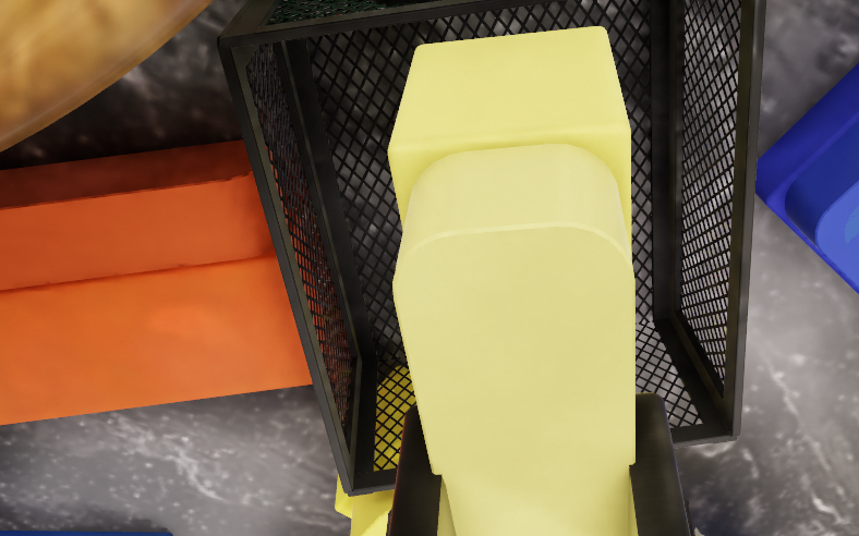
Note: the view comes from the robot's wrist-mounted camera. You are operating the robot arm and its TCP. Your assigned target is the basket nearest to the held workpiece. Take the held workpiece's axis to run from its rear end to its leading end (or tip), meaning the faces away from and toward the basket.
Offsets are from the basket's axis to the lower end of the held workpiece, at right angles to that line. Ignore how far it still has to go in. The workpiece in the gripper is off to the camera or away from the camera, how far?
To the camera, 5 mm.
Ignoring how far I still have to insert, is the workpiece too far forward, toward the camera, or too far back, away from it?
It's too far forward.
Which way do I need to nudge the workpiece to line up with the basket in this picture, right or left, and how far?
Left, 2 mm
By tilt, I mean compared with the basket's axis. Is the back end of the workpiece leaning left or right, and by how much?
Left, 8°
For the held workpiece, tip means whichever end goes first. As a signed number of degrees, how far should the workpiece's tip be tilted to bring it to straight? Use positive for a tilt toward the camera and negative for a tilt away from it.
-5°
